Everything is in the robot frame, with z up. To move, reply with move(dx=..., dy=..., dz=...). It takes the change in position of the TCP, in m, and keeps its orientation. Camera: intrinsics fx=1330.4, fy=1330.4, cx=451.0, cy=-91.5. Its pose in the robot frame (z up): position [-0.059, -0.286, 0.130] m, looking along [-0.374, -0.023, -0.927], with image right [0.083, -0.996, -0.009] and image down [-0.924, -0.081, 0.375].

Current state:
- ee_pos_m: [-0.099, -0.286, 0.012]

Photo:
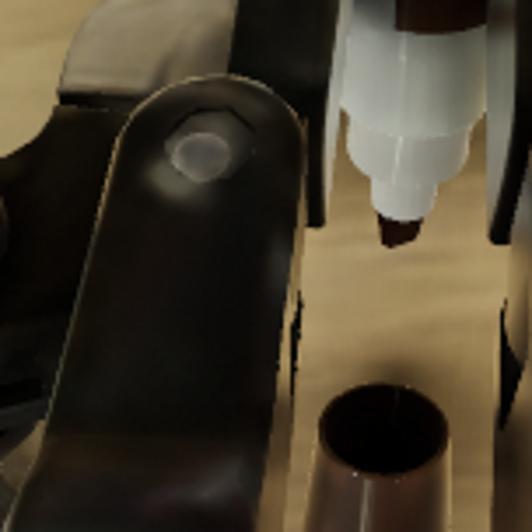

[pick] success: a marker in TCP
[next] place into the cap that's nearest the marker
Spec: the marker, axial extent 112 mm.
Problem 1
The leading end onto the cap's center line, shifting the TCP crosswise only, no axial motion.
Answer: move(dx=0.000, dy=0.000, dz=0.000)
